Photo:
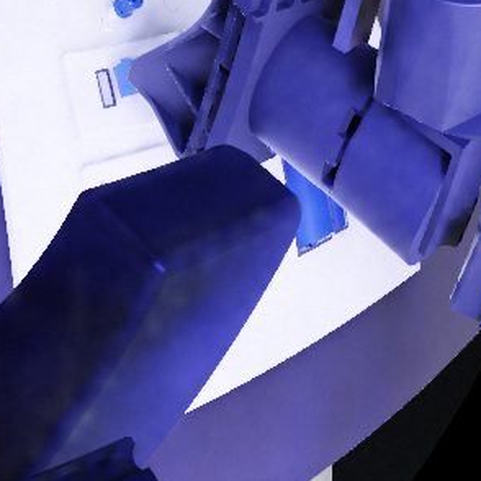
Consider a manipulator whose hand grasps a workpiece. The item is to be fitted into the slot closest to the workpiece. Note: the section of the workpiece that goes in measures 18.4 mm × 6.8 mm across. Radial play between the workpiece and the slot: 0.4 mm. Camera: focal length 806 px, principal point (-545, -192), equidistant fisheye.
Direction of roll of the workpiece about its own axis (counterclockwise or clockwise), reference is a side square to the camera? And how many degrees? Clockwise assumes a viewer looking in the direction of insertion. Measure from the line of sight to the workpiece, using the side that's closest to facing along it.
11° clockwise
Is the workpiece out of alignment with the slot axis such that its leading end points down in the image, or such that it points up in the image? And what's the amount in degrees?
1° up
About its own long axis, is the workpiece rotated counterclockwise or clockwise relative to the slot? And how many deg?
3° counterclockwise
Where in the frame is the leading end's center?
(120, 81)
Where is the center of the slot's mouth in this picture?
(105, 88)
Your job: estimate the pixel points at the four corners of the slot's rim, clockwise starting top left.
(97, 73), (106, 71), (114, 103), (104, 105)
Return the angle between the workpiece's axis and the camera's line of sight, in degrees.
43
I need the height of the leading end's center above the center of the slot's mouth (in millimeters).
13.0
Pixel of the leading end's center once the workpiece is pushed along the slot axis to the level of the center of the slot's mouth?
(107, 89)
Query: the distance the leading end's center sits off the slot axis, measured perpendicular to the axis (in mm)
1.7
